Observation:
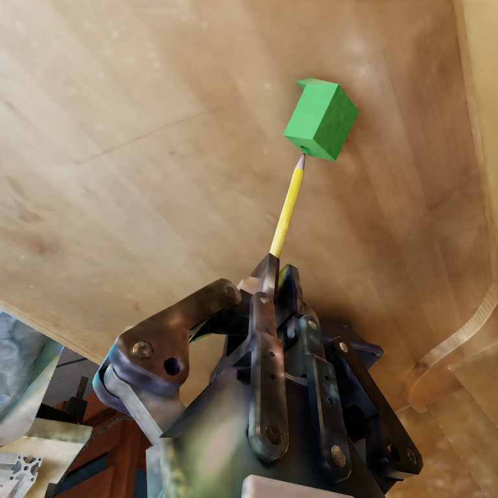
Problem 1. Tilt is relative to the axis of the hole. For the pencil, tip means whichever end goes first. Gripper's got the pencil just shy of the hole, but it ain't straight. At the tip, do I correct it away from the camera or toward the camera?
Toward
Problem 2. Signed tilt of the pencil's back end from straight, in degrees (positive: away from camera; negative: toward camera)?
-25°
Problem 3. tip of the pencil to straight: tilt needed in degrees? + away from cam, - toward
-25°
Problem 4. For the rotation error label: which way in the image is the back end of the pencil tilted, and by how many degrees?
Right, 7°
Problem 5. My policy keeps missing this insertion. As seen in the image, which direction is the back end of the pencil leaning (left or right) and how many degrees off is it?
Right, 7 degrees
